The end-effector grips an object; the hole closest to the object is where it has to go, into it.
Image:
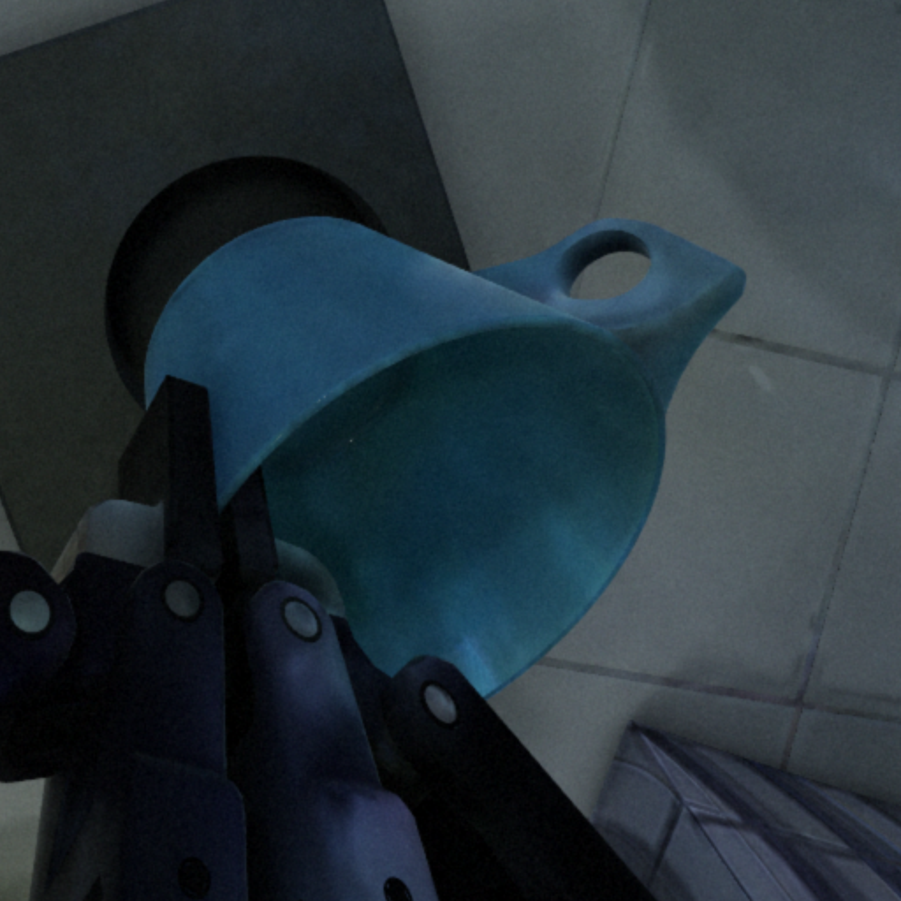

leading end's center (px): [280, 341]
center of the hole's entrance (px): [258, 307]
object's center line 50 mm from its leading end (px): [391, 497]
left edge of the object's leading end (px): [142, 369]
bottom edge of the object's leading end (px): [260, 453]
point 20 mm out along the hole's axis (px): [271, 327]
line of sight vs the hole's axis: 16°
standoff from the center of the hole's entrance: 20 mm
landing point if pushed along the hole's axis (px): [267, 320]

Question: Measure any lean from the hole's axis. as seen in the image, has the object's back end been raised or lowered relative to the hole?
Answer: it's been lowered.

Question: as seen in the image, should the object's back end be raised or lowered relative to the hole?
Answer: it should be raised.

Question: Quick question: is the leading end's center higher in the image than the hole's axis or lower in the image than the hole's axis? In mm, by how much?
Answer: lower, 3 mm

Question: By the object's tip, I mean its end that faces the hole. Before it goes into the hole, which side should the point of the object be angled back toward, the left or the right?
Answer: It should be angled back toward the right.

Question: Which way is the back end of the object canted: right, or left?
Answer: It's canted right.
